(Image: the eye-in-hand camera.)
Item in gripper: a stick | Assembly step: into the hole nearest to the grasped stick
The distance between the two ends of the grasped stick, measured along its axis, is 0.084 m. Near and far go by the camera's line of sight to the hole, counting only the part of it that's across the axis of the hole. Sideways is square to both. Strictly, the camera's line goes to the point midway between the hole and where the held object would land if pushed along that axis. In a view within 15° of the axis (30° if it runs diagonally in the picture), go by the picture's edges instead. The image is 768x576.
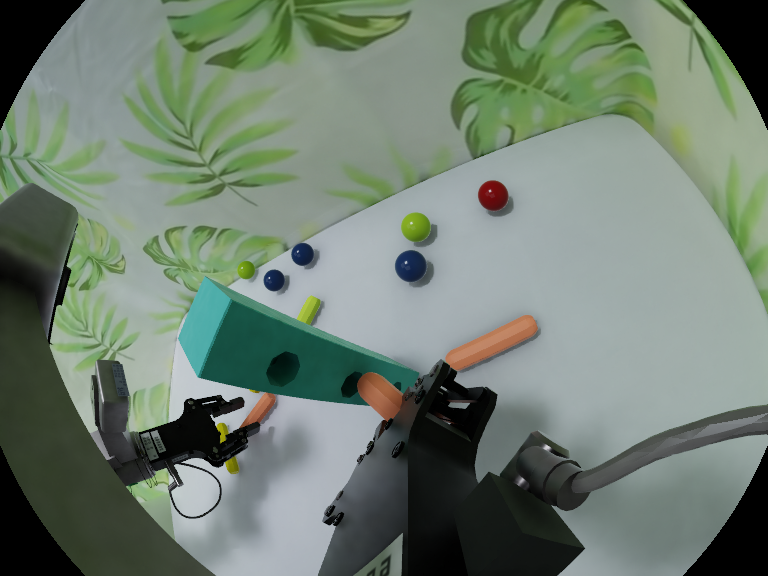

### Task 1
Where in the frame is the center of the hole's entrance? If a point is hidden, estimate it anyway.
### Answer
[352, 384]
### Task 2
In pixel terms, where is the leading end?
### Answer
[364, 379]
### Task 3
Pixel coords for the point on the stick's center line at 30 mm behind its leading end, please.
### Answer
[395, 407]
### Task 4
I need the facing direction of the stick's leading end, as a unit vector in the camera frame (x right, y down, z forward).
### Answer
[-0.68, -0.43, 0.59]
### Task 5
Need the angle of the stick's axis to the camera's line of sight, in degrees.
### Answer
62°
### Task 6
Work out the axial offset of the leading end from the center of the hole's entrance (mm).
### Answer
5.4 mm
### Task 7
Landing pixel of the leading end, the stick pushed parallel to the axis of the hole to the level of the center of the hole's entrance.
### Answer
[358, 376]
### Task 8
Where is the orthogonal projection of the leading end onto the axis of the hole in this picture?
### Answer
[357, 388]
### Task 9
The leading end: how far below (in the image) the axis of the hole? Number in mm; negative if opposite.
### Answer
-7.4
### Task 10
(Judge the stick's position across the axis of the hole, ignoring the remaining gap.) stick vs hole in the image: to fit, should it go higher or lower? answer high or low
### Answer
low
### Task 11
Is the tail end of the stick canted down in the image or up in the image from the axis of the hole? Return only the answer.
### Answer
down
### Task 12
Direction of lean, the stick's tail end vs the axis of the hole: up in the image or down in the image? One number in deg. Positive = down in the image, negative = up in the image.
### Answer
+10
